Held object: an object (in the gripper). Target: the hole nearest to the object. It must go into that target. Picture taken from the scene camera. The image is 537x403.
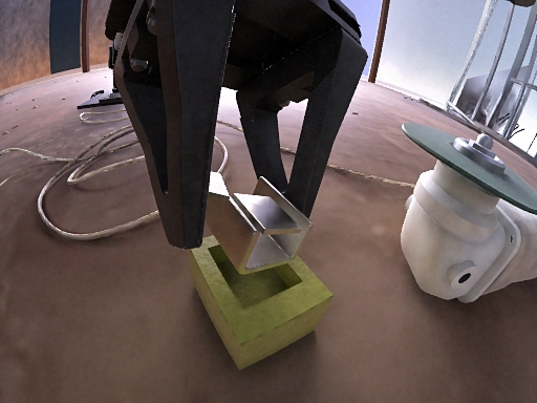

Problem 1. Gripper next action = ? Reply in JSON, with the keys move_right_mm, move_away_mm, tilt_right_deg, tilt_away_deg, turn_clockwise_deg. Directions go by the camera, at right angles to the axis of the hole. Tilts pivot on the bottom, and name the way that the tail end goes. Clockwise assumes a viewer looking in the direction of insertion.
{"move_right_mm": 4.4, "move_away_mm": -0.9, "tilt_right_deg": -14, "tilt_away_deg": -7, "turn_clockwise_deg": 3}
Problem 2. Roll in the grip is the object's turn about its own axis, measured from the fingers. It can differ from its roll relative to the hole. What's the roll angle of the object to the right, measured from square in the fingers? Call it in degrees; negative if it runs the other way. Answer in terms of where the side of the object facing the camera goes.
0
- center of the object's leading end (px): [243, 238]
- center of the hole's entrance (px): [253, 265]
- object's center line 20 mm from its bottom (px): [262, 192]
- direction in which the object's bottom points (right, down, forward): [-0.35, 0.83, 0.43]
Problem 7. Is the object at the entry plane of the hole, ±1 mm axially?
no
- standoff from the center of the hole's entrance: 1.4 cm
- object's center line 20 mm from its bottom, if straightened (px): [247, 193]
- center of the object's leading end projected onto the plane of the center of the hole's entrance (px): [242, 262]
